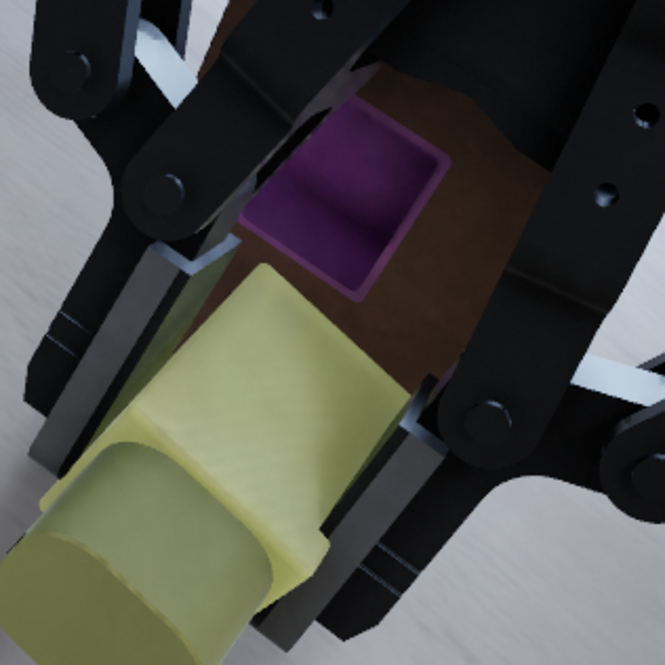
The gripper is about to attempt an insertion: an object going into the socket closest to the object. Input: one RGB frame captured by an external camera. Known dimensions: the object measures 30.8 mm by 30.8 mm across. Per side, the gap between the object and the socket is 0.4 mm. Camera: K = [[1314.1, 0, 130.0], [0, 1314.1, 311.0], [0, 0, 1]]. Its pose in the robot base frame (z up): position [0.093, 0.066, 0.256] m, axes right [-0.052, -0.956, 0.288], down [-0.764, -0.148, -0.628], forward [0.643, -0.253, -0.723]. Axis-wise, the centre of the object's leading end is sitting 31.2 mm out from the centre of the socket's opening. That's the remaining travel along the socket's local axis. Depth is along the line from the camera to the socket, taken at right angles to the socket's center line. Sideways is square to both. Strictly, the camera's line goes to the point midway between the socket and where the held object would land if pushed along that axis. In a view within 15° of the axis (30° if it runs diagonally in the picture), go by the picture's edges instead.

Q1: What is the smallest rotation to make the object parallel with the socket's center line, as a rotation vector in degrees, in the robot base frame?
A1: [0, 0, 0]
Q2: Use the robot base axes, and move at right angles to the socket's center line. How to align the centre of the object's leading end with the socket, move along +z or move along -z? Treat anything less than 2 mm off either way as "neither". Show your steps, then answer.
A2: Move right ≈ -17.8 mm, along [-0.59, -0.80, -0.13]
Move to the far side ≈ -8.8 mm, along [0.08, 0.11, -0.99]
z: -17.8 × -0.13 + -8.8 × -0.99 = 11.0 mm
=> +z
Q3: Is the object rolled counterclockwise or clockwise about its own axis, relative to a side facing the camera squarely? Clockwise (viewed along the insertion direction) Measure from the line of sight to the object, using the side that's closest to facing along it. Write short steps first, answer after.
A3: Across its leading end, its midline runs from x=211, y=314 to x=362, y=453
Square to the camera, that would run from x=206, y=320 to x=369, y=448
So it's rolled about 7° clockwise
=> Clockwise
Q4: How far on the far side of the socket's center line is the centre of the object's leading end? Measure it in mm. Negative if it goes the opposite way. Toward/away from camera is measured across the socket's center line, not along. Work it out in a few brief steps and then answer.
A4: Leading end at x=287, y=383, socket at x=314, y=176
Gap along the axis ≈ 31.2 mm
Pushed straight in, it lands at x=370, y=278
Its miss has a component of 41.8 px to the far side
Scale that way ≈ 4.76 px/mm
Offset = 41.8 / 4.76 = 8.8 mm
=> 8.8
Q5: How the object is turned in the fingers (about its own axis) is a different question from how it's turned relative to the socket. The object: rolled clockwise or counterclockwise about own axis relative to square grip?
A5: Clockwise
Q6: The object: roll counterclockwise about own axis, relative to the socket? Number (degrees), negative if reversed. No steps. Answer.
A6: -11
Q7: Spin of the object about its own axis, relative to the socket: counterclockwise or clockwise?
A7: Clockwise
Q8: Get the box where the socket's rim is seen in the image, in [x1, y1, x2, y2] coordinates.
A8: [203, 49, 441, 294]
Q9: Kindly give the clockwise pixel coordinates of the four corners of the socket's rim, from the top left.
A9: x=270, y=49, x=441, y=161, x=355, y=294, x=203, y=190
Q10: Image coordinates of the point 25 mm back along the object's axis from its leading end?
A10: x=206, y=485
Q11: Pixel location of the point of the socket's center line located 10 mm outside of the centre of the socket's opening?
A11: x=287, y=205
